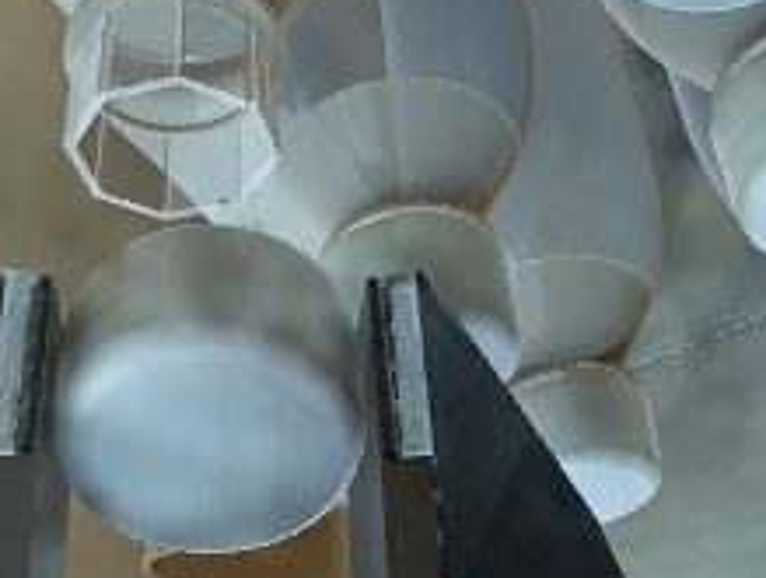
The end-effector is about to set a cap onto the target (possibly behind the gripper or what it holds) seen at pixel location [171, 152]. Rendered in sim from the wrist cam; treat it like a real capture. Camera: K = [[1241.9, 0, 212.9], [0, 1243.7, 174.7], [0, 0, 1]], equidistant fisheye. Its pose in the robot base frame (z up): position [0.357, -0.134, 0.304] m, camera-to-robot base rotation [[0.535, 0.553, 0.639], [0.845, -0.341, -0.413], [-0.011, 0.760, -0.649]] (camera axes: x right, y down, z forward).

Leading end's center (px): [210, 344]
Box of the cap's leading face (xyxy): [64, 220, 354, 451]
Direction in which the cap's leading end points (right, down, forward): [0.01, -0.50, 0.87]
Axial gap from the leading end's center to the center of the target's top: 0.028 m
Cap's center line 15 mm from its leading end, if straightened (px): [208, 465]
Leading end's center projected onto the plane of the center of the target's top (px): [212, 153]

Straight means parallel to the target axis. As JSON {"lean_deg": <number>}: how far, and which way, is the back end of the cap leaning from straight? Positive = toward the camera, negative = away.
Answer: {"lean_deg": 19.4}

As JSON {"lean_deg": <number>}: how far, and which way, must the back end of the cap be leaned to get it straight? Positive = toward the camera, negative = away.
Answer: {"lean_deg": -19.4}

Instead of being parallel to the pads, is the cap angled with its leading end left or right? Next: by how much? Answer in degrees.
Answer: Right, 0.1°

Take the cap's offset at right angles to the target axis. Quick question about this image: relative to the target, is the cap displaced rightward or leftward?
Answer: It's displaced rightward.

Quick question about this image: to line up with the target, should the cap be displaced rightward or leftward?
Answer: It should be displaced leftward.

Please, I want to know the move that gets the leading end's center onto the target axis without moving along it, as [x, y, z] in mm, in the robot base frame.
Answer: [-2.9, -4.3, 0.0]

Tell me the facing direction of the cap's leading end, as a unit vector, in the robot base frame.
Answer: [0.28, -0.18, -0.94]

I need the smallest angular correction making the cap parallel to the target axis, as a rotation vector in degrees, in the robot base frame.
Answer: [10, 16, 0]

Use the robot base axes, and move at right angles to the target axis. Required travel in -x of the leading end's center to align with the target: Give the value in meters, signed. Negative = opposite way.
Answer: 0.003
